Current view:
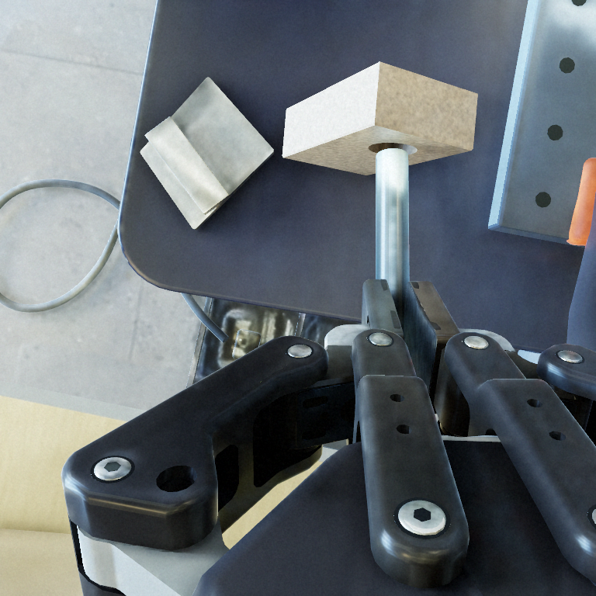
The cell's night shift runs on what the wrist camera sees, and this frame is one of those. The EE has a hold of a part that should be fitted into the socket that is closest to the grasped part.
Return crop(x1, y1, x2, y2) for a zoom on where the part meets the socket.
crop(260, 90, 470, 300)
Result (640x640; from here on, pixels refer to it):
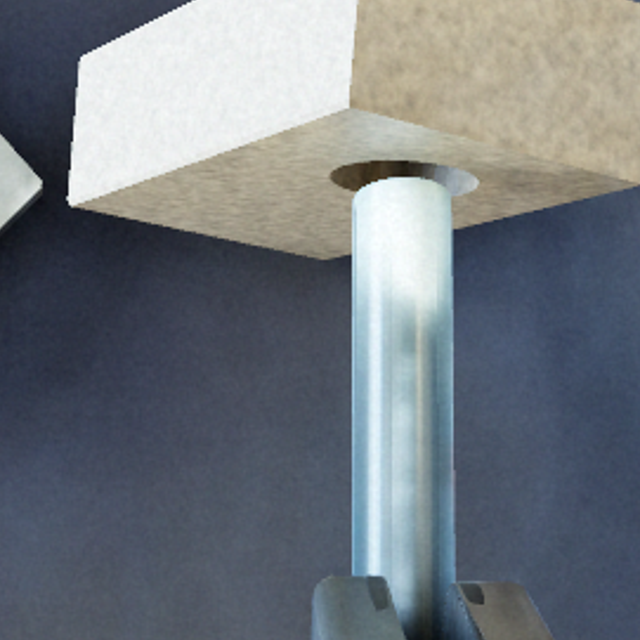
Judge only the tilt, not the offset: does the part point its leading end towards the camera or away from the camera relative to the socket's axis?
away
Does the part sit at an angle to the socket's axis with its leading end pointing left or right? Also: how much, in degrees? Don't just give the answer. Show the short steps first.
Leading end at (401,196)
30 mm back along its center line: (402,477)
If it were straight, that would be at (376,486)
The difference has a component of 25.2 px right
At about 9.96 px/mm, that's 25.2 / 9.96 = 2.5 mm
Its rear end leans asin(2.5 / 30) = 5° that way, so its leading end points left
So: left, 5 deg
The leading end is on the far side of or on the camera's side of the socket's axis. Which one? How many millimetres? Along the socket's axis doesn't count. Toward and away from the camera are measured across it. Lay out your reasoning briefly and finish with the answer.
Leading end at (401,196), socket at (403,180)
Gap along the axis ≈ 3.0 mm
Pushed straight in, it lands at (404,167)
Its miss has a component of 13.2 px towards the camera
Scale that way ≈ 2.5 px/mm
Offset = 13.2 / 2.5 = 5.3 mm
So: camera's side, 5.3 mm
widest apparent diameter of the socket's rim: 149 px
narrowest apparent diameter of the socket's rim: 38 px
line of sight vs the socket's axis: 76 deg
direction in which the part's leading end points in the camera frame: [0.03, -0.98, 0.19]
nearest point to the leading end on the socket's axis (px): (401,208)
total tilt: 11 deg
